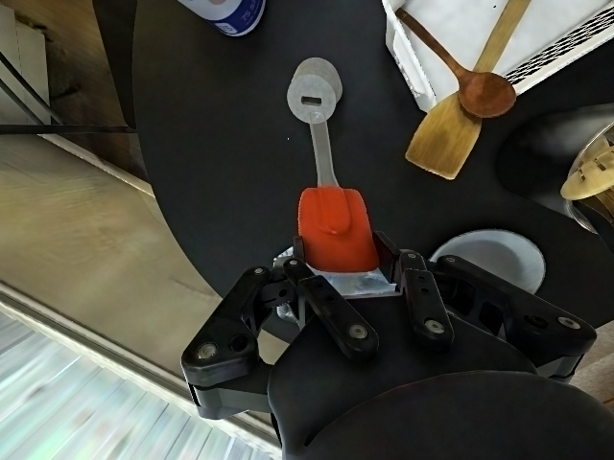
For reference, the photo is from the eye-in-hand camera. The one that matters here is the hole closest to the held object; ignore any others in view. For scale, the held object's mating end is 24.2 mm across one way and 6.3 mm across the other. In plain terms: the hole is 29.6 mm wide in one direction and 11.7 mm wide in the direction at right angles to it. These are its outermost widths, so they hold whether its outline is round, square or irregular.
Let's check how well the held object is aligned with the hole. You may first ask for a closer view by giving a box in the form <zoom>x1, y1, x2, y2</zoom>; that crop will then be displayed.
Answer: <zoom>270, 80, 370, 180</zoom>
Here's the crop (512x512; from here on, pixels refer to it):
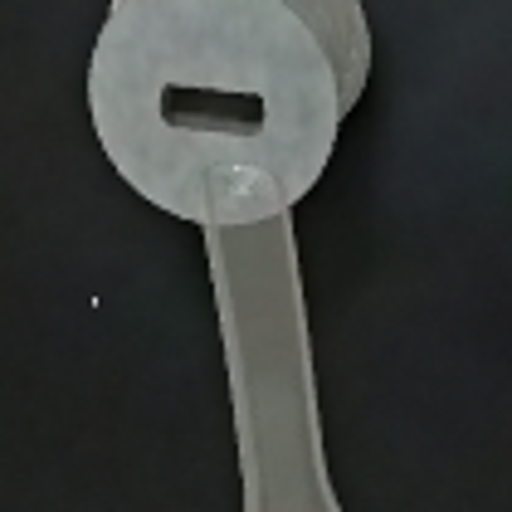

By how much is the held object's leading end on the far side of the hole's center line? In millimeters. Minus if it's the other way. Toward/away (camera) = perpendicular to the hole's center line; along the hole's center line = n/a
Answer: 4.8

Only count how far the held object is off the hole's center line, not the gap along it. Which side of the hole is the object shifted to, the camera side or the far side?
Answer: The far side, 4.8 mm.

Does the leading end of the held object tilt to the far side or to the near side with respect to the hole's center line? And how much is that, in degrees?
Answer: 14° to the far side

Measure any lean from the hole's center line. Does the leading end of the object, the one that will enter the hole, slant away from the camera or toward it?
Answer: away

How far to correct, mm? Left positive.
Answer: 11.0 mm

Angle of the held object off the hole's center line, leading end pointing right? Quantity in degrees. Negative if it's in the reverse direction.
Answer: -11

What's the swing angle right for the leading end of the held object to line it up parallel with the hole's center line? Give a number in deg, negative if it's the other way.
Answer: 11

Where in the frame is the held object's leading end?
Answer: (236, 169)

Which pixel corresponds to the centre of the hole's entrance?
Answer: (212, 110)

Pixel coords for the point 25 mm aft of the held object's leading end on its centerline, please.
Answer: (244, 210)

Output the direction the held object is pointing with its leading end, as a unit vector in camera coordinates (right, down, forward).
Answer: [-0.05, -0.76, 0.65]

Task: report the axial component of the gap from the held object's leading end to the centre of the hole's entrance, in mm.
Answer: 13.4

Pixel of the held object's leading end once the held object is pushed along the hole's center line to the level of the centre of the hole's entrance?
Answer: (244, 141)
